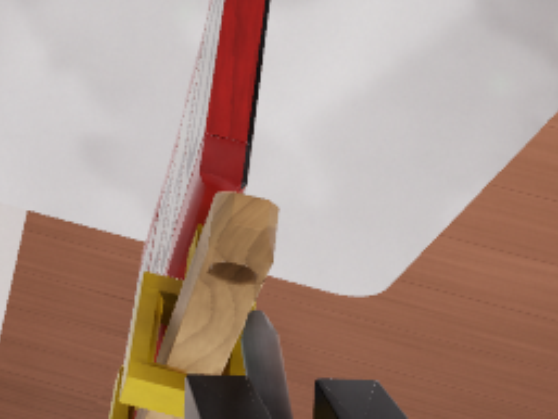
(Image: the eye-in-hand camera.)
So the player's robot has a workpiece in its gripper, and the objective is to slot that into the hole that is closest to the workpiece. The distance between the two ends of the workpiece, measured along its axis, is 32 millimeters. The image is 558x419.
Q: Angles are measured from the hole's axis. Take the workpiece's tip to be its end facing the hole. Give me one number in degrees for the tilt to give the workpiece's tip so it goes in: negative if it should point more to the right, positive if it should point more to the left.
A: -14°
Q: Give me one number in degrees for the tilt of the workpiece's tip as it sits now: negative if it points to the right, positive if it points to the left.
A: +14°
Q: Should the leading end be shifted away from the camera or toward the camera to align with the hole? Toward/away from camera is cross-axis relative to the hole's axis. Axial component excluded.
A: Toward
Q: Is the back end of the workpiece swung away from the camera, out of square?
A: No
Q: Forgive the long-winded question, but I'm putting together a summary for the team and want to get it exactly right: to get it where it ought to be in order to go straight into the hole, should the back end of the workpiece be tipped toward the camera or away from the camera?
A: Away
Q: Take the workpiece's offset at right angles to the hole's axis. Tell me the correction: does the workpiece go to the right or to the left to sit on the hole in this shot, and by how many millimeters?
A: To the left, 4 millimeters
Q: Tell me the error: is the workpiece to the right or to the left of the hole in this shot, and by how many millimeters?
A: To the right, 4 millimeters
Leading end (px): (255, 312)
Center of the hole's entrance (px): (233, 273)
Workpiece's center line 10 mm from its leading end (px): (265, 378)
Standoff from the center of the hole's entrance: 3 mm
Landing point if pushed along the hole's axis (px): (257, 290)
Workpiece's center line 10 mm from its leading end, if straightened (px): (247, 380)
